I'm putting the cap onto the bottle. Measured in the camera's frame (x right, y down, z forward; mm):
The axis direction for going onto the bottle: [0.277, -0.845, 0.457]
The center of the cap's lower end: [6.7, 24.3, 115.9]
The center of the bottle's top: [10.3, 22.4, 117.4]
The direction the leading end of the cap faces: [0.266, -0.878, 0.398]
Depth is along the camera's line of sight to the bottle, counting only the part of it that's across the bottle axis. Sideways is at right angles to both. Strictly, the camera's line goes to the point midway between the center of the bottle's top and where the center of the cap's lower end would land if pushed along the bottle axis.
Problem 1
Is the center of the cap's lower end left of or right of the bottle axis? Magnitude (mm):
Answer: 2.8 mm left
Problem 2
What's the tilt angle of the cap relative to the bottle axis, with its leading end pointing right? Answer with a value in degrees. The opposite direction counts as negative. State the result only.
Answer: -1
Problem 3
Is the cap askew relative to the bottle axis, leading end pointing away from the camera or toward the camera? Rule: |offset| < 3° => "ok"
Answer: toward
